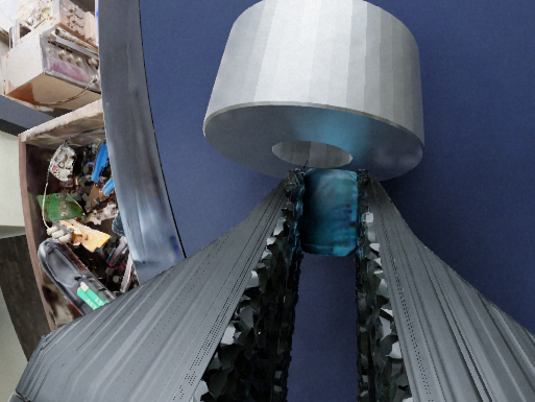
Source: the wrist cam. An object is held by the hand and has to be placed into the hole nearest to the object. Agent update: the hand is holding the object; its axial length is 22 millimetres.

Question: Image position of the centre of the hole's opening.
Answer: [312, 155]

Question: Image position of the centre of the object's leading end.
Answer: [333, 171]

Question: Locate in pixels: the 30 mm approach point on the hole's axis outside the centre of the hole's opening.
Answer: [300, 270]

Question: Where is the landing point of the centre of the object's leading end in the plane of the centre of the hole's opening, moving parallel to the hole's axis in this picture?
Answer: [333, 161]

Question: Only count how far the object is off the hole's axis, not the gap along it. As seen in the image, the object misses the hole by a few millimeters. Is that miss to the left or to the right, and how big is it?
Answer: To the right, 5.8 mm

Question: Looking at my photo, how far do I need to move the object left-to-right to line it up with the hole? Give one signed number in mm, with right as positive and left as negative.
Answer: -5.8 mm

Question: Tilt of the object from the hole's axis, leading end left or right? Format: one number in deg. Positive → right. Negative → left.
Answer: -1

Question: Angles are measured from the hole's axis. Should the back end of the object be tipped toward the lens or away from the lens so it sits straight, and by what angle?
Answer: Toward the lens, 11°

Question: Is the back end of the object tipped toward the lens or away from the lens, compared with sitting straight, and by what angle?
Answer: Away from the lens, 11°
